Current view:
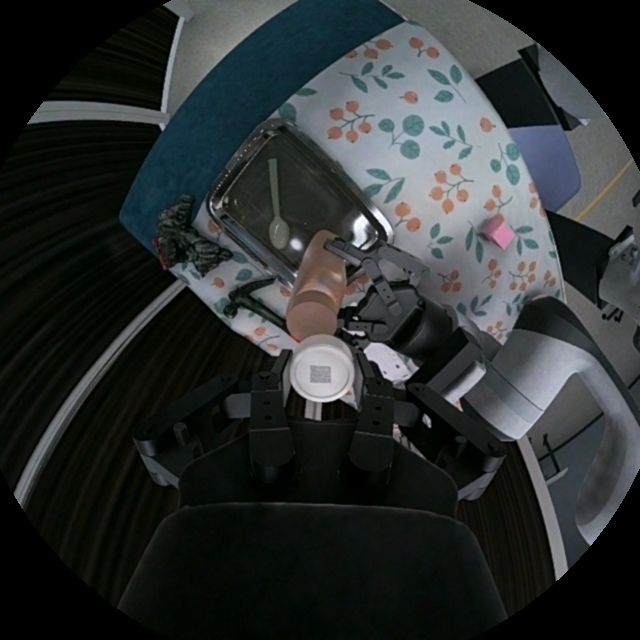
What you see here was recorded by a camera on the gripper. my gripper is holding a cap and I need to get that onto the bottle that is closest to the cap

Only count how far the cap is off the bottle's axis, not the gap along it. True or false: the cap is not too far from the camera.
False
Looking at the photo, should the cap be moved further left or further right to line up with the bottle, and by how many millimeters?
Further left, 10.1 mm
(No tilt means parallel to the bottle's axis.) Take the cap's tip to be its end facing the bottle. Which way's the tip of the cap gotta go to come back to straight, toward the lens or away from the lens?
Toward
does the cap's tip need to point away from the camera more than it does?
no
